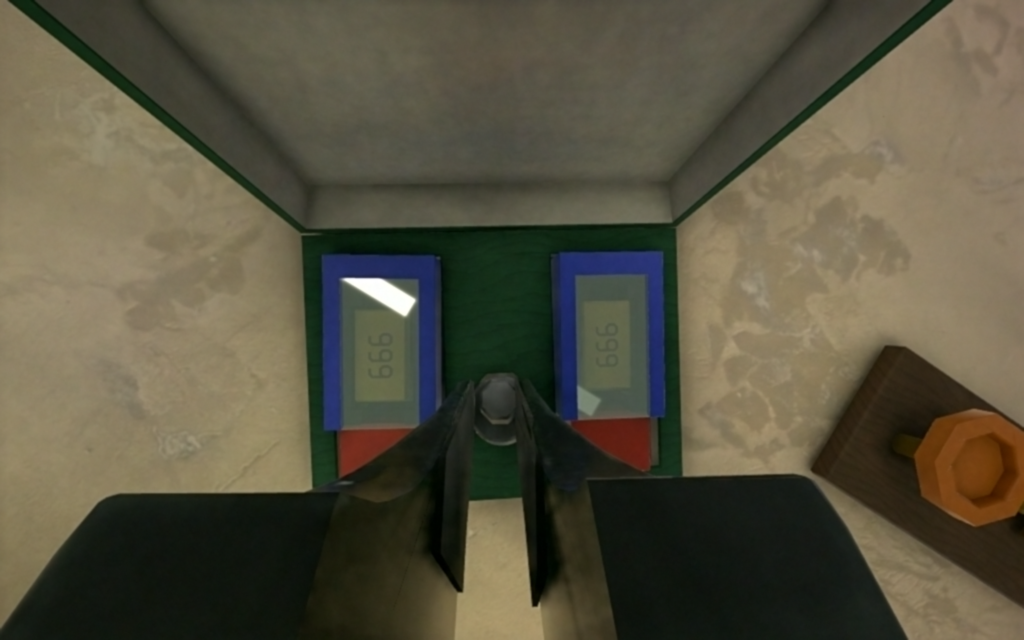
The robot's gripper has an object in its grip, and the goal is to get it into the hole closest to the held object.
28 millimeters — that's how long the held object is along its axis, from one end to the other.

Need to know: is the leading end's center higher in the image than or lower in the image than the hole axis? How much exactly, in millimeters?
lower, 0.2 mm
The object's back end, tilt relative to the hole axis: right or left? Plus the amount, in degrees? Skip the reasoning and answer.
left, 4.1°
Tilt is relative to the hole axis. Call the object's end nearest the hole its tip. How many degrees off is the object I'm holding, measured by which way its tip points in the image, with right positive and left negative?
4.1°
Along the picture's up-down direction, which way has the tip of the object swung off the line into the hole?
Downward
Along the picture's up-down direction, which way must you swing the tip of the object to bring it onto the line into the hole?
Upward
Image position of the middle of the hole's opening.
(501, 404)
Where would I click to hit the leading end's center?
(501, 413)
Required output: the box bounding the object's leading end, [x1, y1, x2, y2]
[471, 383, 532, 445]
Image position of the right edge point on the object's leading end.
(532, 412)
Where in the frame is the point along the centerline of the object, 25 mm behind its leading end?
(499, 401)
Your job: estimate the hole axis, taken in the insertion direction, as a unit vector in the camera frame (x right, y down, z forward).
[-0.07, -0.02, 1.00]
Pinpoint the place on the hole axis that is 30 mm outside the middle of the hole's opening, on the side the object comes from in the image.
(504, 423)
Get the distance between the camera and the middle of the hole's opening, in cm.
18.1 cm
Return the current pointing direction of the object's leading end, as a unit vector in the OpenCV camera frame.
[0.01, 0.40, 0.91]
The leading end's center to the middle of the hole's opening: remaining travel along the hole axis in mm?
Hard to tell when looking along the axis: probably 1 to 20 mm. A side view would settle it.
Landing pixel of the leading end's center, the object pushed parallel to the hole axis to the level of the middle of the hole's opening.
(500, 405)
